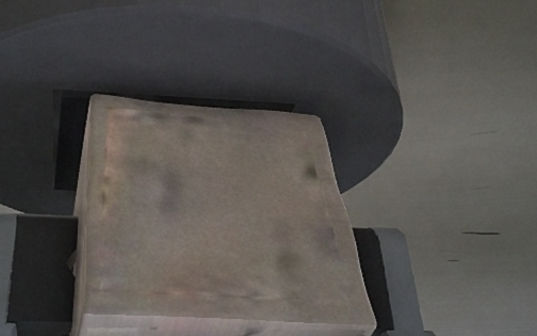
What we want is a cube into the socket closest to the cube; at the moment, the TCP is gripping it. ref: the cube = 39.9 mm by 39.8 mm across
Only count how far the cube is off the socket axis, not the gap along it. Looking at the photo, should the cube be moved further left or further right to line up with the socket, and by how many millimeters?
Further left, 4.7 mm
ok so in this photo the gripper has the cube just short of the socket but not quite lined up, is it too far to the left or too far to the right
too far to the right
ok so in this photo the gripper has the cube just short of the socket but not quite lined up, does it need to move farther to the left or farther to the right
farther to the left
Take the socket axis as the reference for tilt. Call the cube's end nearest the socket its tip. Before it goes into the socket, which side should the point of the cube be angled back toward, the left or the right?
It should be angled back toward the right.
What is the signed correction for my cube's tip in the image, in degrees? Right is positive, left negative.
3°
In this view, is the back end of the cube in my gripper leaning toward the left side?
No
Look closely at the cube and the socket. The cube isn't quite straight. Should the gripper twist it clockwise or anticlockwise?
anticlockwise
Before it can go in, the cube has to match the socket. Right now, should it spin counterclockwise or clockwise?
counterclockwise
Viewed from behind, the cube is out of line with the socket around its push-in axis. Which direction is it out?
Clockwise
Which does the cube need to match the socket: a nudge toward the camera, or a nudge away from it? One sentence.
It needs a nudge away from the camera.
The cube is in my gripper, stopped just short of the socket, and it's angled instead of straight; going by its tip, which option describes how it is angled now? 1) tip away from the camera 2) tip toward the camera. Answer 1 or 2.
1
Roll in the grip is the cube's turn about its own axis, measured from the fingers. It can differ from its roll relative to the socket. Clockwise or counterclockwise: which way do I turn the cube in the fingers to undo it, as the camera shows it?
counterclockwise
